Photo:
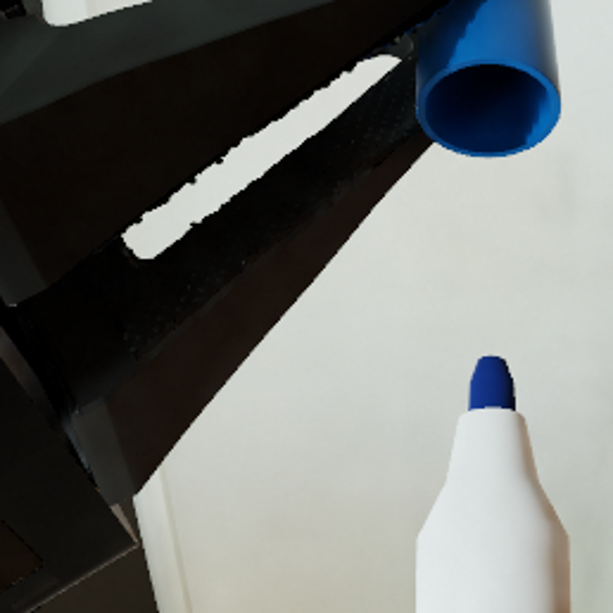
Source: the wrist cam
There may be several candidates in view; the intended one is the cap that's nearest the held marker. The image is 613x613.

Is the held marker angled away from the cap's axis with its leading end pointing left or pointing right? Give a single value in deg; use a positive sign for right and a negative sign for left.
1
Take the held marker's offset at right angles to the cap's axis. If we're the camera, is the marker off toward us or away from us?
toward us
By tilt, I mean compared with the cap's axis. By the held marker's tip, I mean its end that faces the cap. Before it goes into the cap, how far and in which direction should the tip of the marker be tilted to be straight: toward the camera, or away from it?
11° away from the camera
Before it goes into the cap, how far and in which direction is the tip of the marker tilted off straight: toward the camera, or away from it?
11° toward the camera
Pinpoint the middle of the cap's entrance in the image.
(488, 109)
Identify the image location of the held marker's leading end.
(491, 354)
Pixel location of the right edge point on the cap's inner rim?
(553, 109)
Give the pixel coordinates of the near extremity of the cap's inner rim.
(487, 63)
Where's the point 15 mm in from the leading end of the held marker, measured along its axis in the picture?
(492, 511)
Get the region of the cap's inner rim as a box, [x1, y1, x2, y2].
[424, 64, 552, 153]
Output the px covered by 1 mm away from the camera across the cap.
6.6
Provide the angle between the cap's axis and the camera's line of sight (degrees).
41
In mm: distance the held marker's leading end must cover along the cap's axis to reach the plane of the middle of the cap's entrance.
36 mm
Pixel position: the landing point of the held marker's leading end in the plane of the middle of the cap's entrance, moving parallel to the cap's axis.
(485, 99)
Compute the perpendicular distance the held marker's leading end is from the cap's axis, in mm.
2
